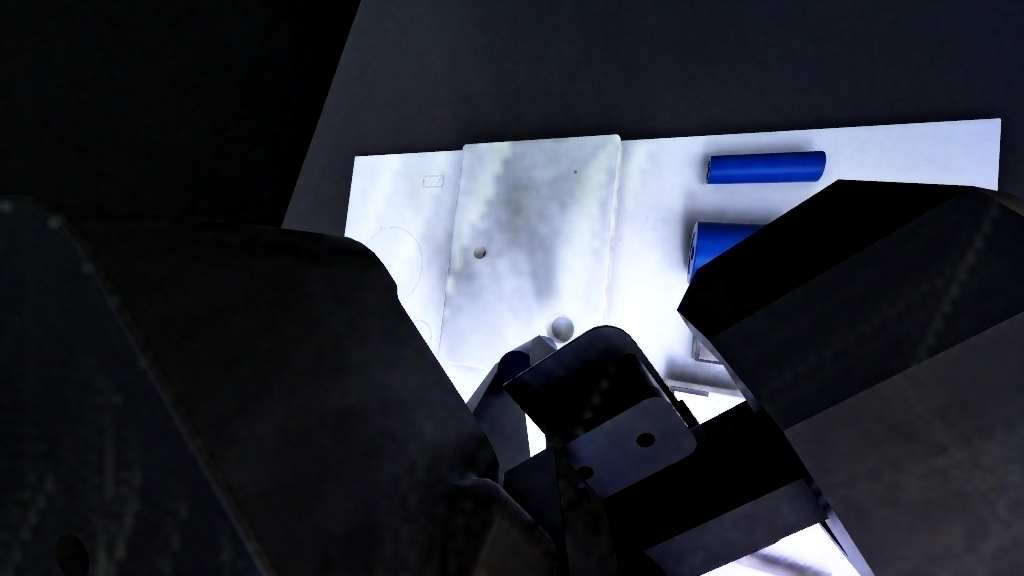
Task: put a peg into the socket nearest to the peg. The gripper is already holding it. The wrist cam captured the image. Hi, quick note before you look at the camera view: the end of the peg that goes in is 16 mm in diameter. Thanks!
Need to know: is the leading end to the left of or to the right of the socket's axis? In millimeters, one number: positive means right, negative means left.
-2.1
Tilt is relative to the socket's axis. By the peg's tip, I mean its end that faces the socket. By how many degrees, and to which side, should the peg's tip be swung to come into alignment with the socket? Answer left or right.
4 degrees, right
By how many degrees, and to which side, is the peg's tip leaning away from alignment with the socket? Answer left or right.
4 degrees, left
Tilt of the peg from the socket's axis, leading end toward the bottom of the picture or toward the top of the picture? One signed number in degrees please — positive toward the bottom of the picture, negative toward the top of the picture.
-4
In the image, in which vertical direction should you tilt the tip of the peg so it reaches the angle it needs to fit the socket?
Down
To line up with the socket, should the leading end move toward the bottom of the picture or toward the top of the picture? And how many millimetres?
Up, 10.6 mm
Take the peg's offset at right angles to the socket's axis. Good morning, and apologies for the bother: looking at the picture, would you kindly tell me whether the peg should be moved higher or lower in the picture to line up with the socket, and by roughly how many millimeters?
Higher, by 10.6 mm
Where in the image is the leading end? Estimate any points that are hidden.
[542, 351]
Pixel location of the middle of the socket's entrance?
[559, 328]
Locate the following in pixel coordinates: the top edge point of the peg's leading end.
[542, 335]
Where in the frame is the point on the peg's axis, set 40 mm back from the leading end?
[522, 366]
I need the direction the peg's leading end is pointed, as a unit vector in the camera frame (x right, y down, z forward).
[0.29, 0.01, 0.96]
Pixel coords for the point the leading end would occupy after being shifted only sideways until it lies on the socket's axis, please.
[546, 330]
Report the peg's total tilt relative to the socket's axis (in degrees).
6°
